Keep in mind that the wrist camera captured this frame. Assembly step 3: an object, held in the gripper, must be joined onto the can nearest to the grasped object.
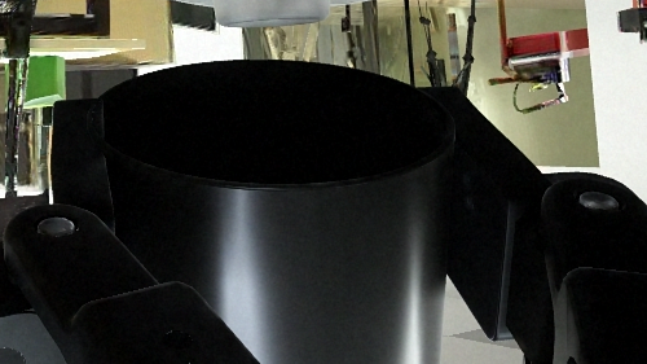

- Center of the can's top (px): [273, 23]
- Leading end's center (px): [265, 112]
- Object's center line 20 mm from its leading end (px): [265, 237]
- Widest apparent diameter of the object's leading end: 367 px
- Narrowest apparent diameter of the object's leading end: 128 px
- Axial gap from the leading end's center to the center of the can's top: 13.0 mm
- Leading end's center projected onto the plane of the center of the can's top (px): [260, 23]
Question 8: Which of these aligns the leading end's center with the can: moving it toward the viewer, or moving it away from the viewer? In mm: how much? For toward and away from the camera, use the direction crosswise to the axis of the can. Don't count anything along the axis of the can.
Unclear from this view: somewhere between 8.0 mm toward and 3.0 mm away. A closer look or another angle would help.
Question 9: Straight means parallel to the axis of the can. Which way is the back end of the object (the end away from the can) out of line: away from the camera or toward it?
Away from the camera
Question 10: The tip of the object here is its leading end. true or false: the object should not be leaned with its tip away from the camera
false
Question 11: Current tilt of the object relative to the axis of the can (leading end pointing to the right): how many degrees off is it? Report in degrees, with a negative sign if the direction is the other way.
4
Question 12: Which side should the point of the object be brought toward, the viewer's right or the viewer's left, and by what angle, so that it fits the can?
The viewer's left, 4°
